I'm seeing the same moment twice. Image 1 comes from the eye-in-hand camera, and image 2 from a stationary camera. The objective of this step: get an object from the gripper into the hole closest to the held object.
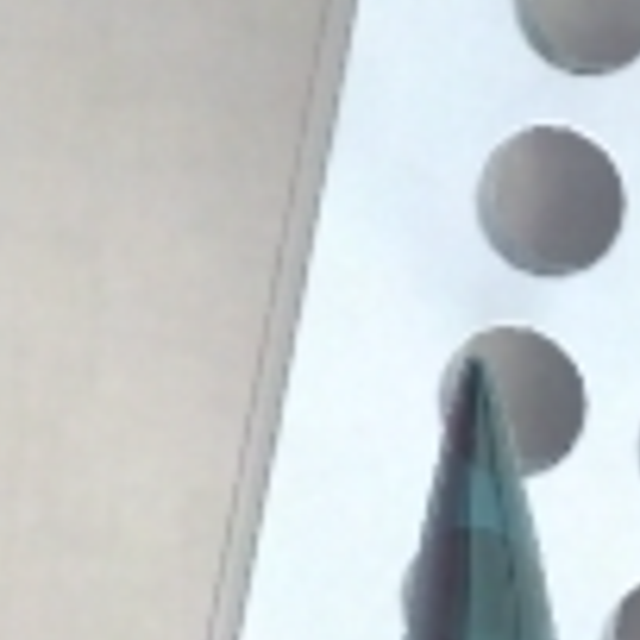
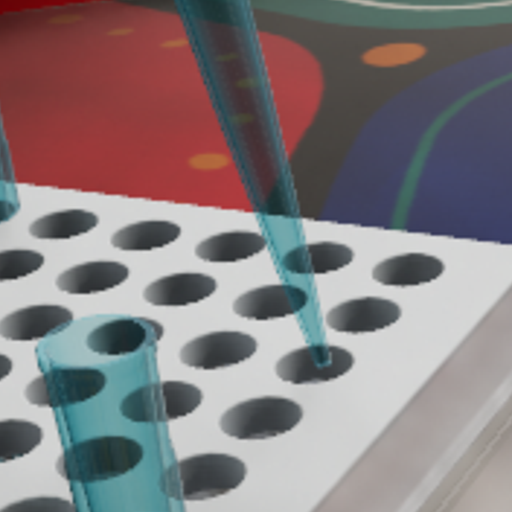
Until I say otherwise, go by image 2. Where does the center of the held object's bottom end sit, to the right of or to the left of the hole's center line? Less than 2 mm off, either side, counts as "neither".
neither

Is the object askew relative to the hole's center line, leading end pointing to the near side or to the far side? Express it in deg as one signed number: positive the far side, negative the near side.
-12

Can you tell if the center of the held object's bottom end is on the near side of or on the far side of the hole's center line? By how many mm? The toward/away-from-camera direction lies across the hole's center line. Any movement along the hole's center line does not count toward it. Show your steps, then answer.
Image 2: leading end at [323, 364], hole at [313, 363]
Image 1: leading end at [476, 368], hole at [512, 401]
Let g be the gap along the axis, d the offset away from image 2's camera, and s the offset to the right in image 2
s ≈ 0.9 mm
In image 2 it looks -0.2 mm out along the axis: 0.88 g + 0.47 d = -0.2
In image 1 it looks -2.4 mm across the axis (down is positive): 0.93 d - 0.37 s = -2.4
Solving: g = 1.0 mm, d = -2.2 mm
So: 2.2 mm to the near side

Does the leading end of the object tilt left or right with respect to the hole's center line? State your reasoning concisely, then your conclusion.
Leading end at [323, 364]
30 mm back along its center line: [228, 54]
If it were straight, that would be at [281, 62]
The difference has a component of 51.6 px left
At about 11.49 px/mm, that's 51.6 / 11.49 = 4.5 mm
Its rear end leans asin(4.5 / 30) = 9° that way, so its leading end points right
So: right
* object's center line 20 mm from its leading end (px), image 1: [478, 506]
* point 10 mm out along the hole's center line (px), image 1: [470, 437]
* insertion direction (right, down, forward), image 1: [0.27, -0.02, 0.96]
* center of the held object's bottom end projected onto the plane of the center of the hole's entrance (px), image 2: [325, 373]
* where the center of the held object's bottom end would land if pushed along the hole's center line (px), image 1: [480, 365]
